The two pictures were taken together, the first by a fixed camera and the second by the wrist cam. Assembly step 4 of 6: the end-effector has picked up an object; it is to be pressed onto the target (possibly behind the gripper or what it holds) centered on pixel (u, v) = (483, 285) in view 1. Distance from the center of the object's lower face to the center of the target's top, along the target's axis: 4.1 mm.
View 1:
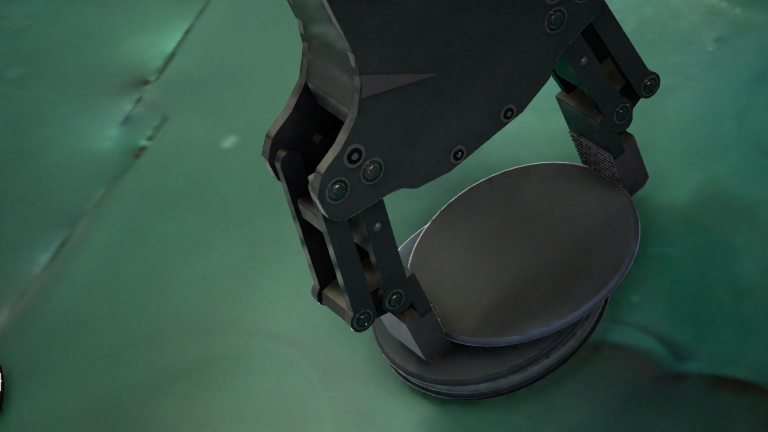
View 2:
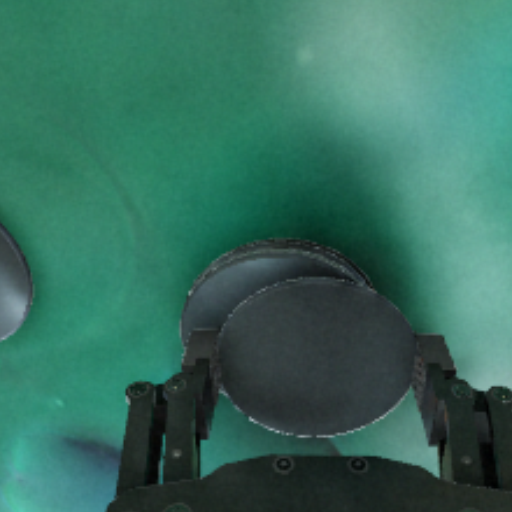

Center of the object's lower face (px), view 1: (523,255)
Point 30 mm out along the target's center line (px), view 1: (446,209)
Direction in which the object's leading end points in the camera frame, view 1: [0.35, 0.67, 0.65]
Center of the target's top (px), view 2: (278,340)
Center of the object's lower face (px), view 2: (315,361)
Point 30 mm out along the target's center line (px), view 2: (274,411)
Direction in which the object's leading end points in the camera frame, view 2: [0.03, -0.53, 0.85]
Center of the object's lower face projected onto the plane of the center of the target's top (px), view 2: (315,352)
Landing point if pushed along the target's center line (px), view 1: (528,265)
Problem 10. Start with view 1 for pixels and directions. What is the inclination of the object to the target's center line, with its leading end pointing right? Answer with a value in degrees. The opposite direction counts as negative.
0
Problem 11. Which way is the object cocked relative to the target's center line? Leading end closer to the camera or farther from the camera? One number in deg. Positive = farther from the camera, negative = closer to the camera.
-1
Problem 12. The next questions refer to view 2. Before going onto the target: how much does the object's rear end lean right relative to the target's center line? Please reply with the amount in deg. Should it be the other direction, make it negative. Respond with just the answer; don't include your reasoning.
0
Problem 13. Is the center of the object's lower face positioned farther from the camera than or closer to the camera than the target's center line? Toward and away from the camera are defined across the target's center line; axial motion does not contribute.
Farther
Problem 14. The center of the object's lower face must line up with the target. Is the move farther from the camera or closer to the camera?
Closer
